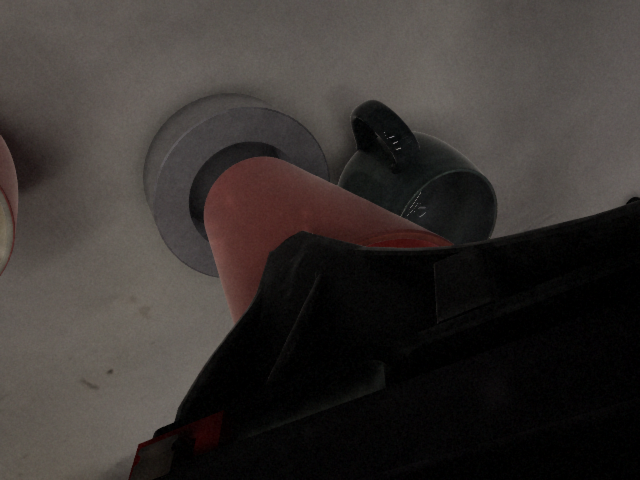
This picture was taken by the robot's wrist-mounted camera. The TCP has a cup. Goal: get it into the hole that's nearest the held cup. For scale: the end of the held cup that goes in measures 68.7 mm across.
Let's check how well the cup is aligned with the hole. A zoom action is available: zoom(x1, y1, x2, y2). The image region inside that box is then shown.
zoom(80, 30, 320, 270)
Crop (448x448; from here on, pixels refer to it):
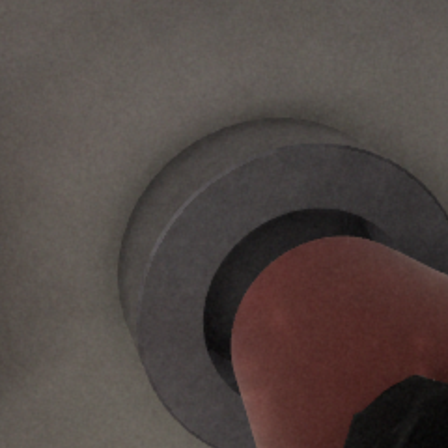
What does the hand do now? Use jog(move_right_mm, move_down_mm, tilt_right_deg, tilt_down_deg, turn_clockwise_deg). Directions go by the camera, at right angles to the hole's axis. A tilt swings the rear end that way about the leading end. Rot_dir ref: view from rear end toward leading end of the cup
jog(3.6, 6.5, 0, 0, 0)
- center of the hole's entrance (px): (313, 315)
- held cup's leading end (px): (332, 334)
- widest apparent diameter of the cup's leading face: 206 px
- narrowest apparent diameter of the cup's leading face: 180 px
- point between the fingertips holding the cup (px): (446, 386)
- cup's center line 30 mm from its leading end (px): (367, 375)
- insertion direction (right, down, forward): [-0.42, -0.42, 0.81]
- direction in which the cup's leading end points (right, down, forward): [-0.41, -0.41, 0.81]
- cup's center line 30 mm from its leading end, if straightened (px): (367, 376)
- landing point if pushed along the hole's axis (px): (301, 298)
